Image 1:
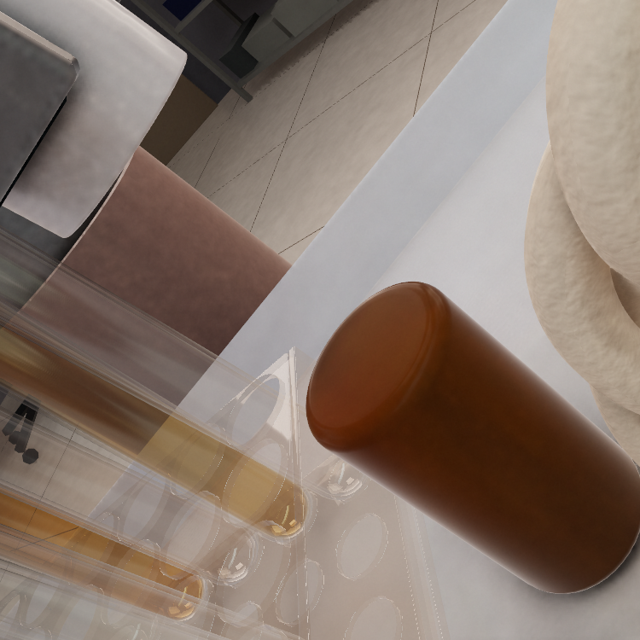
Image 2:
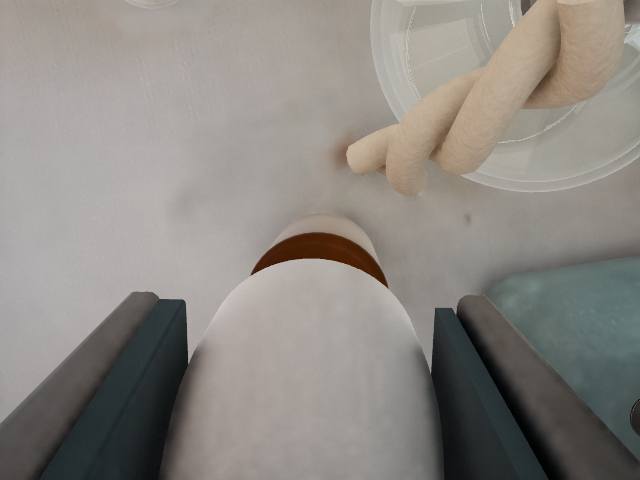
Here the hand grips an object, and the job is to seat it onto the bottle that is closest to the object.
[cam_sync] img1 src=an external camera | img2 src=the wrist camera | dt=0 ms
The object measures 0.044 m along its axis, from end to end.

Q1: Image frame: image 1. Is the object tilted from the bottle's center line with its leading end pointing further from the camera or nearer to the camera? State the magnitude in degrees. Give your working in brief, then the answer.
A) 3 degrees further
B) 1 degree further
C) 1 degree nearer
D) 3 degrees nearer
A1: If it were straight, the object would be seen about 82° from end-on
It's seen about 85° from end-on
Its rear end leans 85 - 82 = 3° further from the camera, so its leading end points nearer to the camera
Answer: D
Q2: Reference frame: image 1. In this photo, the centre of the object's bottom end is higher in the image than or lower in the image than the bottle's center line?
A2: Higher
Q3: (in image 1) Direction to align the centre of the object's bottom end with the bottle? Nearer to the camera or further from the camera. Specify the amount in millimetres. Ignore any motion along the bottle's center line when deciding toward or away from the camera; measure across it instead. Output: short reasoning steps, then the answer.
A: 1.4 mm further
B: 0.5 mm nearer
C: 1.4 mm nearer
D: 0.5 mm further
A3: Image 1: leading end at (126, 145), bottle at (365, 354)
Image 2: leading end at (311, 361), bottle at (318, 308)
Let g be the gap along the axis, d the offset away from image 1's camera, and s the offset downward in image 1
s ≈ -3.3 mm
In image 1 it looks 42.2 mm out along the axis: 0.86 g + 0.52 d + 0.01 s = 42.2
In image 2 it looks -0.3 mm across the axis (right is positive): -0.89 d + 0.46 s = -0.3
Solving: g = 49.9 mm, d = -1.4 mm
Answer: A
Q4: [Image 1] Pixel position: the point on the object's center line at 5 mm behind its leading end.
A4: (92, 123)
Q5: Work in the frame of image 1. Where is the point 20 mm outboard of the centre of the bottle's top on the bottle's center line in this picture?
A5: (274, 287)
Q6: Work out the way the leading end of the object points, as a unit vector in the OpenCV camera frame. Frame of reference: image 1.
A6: [0.77, 0.51, 0.38]
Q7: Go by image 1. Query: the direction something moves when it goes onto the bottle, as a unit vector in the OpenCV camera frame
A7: [0.69, 0.59, 0.42]
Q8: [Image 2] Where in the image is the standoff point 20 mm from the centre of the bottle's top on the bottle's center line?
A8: (316, 331)
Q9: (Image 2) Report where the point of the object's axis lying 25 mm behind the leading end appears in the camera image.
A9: (304, 458)
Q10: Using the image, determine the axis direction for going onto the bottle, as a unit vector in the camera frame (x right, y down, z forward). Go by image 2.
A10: [0.01, -0.12, 0.99]
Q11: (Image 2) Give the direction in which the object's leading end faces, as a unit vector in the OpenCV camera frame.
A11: [0.02, -0.22, 0.97]
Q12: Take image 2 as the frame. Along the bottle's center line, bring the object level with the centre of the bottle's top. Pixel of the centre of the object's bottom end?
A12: (317, 291)
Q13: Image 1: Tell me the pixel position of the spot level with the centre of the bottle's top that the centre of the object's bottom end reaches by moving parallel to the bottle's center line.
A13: (380, 341)
